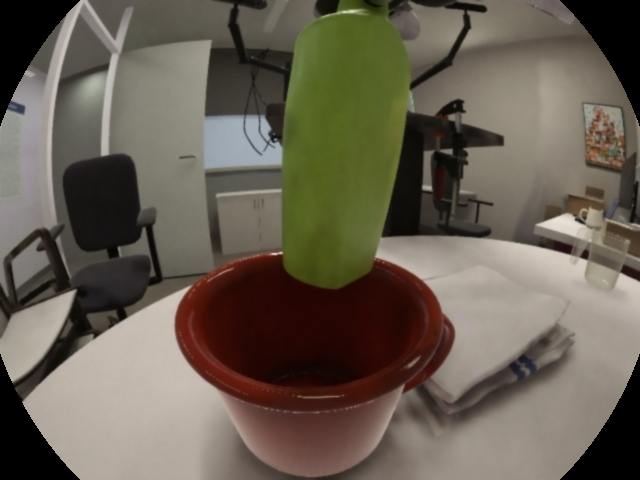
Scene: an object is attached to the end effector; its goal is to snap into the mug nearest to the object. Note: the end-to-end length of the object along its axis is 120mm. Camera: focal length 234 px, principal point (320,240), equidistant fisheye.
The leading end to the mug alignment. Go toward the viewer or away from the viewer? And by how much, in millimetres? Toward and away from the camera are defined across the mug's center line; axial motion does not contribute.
Toward, 6 mm

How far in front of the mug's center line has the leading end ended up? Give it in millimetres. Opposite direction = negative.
-6

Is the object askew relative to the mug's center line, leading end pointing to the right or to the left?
Left

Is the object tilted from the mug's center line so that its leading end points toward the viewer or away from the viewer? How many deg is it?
Toward, 1 deg

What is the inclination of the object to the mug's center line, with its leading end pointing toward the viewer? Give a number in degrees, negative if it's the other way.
1
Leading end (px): (329,269)
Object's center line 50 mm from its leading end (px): (349,125)
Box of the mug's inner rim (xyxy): [186, 250, 430, 386]
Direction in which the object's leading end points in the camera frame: [-0.13, 0.96, 0.27]
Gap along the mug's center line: 6 mm
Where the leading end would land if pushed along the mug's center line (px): (328,283)
